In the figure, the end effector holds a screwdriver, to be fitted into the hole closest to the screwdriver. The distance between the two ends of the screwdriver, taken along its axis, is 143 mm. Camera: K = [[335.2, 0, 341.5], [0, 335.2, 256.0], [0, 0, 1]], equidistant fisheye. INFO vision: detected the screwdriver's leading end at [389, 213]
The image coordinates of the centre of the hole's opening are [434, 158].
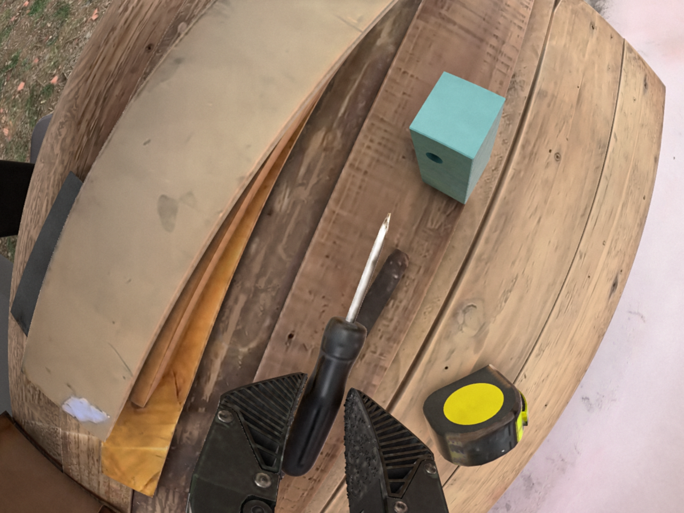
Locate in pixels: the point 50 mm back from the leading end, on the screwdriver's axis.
[351, 316]

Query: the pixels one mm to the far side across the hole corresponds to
0.7

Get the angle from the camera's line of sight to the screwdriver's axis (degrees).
80.7°

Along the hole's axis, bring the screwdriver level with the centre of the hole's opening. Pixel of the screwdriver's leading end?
[426, 151]

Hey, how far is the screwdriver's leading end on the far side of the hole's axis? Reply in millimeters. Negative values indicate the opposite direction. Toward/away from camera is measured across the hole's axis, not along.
-2.1

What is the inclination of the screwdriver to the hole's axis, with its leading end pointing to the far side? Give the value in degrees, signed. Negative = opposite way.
2.8

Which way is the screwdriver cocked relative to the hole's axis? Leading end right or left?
left

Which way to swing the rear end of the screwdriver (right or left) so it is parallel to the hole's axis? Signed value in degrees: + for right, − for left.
-11.1
